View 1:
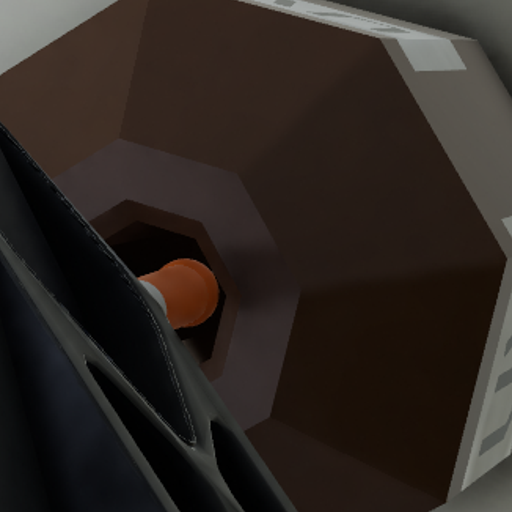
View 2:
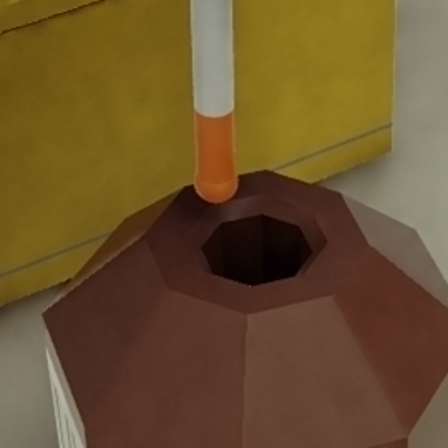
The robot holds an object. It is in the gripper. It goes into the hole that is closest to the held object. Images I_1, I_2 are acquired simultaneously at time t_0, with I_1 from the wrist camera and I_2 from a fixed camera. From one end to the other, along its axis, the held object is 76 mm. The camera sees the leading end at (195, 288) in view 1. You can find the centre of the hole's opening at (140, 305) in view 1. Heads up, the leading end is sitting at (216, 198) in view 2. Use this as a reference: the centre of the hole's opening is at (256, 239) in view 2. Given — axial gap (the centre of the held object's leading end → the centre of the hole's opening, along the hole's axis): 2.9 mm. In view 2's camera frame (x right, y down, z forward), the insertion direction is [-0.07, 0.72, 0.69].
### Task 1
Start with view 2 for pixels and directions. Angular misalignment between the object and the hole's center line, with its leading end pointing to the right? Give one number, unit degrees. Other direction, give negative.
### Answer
-1

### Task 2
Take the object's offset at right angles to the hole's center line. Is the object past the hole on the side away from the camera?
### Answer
Yes

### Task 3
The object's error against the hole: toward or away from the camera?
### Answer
Away

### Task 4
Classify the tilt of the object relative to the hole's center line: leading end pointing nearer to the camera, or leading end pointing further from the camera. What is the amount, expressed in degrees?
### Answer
nearer, 1 deg
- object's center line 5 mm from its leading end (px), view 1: (172, 297)
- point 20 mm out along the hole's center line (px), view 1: (32, 336)
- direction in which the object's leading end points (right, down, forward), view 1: [0.39, 0.02, 0.92]
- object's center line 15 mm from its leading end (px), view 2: (213, 81)
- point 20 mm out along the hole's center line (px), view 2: (251, 86)
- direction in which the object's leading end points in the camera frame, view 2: [-0.09, 0.73, 0.67]
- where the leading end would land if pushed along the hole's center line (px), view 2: (217, 219)
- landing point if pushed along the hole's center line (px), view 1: (209, 285)

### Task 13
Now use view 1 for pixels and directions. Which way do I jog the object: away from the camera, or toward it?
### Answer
away
